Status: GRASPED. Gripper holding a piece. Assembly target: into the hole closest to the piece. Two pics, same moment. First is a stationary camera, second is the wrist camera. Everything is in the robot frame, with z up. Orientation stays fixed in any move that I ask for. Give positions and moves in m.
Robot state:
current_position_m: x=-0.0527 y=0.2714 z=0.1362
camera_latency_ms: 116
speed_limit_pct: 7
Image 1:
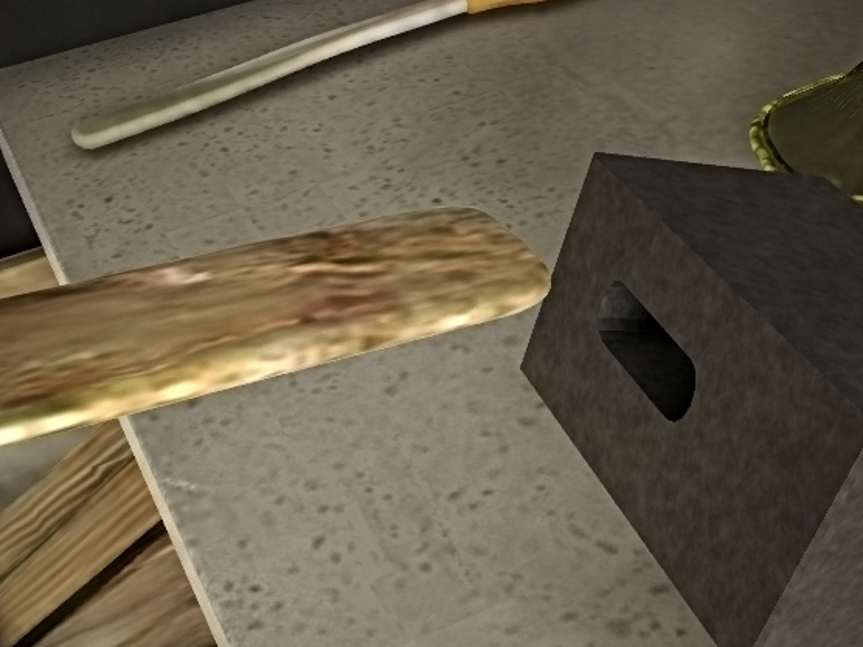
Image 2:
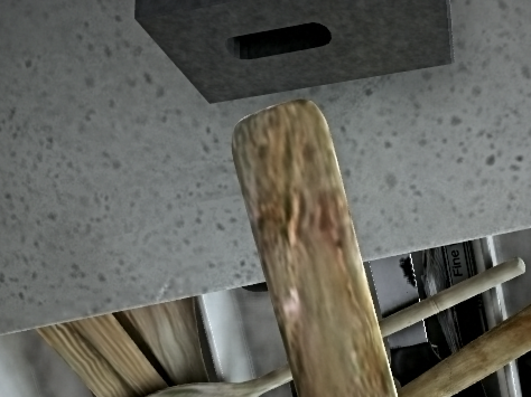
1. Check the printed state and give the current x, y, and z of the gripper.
x=-0.0527 y=0.2714 z=0.1362
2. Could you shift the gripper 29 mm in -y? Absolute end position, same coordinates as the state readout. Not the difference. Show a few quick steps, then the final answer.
Now at x=-0.0527 y=0.2714 z=0.1362
Move by x=0.0000 y=-0.0290 z=0.0000
x: -0.0527 + 0.0000 = -0.0527
y: 0.2714 - 0.0290 = 0.2424
z: 0.1362 + 0.0000 = 0.1362
Answer: x=-0.0527 y=0.2424 z=0.1362
